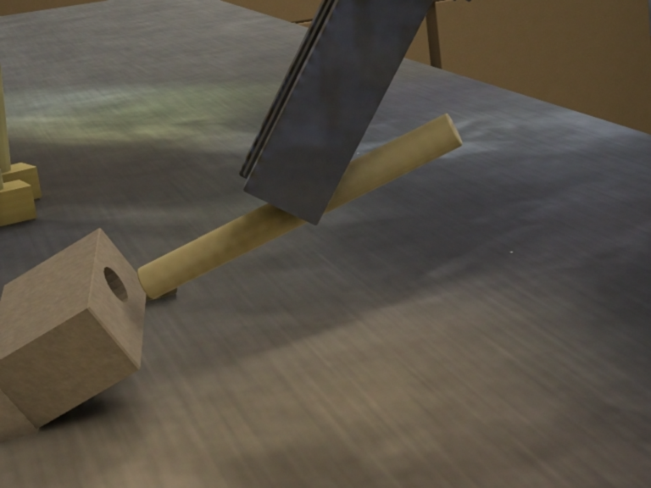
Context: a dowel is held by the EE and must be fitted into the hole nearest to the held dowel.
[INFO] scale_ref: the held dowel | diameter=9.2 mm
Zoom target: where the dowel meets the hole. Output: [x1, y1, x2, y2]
[90, 180, 280, 370]
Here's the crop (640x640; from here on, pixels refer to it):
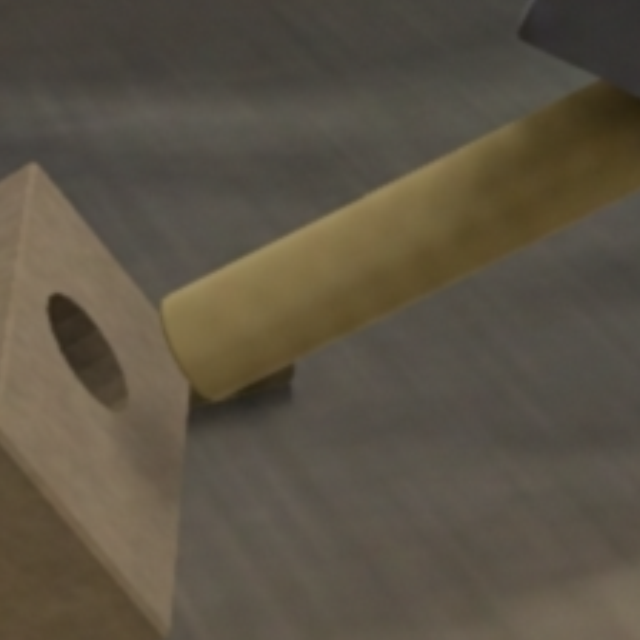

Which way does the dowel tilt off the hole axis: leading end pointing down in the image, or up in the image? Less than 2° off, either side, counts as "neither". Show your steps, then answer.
Leading end at [188, 350]
30 mm back along its center line: [513, 187]
If it were straight, that would be at [501, 165]
The difference has a component of 25.3 px down in the image
At about 12.66 px/mm, that's 25.3 / 12.66 = 2.0 mm
Its rear end leans asin(2.0 / 30) = 4° that way, so its leading end points up in the image
Answer: up

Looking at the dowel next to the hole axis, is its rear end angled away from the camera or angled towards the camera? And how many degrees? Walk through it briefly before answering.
If it were straight, the dowel would be seen about 72° from end-on
It's seen about 72° from end-on
Its rear end leans 72 - 72 = 0°
Answer: 0°

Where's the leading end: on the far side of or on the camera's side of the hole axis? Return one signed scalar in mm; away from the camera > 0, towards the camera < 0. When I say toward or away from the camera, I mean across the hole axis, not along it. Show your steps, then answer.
Leading end at [188, 350], hole at [87, 352]
Gap along the axis ≈ 9.4 mm
Pushed straight in, it lands at [92, 406]
Its miss has a component of 24.1 px towards the camera
Scale that way ≈ 4.16 px/mm
Offset = 24.1 / 4.16 = 5.8 mm
Answer: -5.8
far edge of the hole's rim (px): [107, 341]
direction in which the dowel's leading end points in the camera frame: [-0.88, 0.43, 0.19]
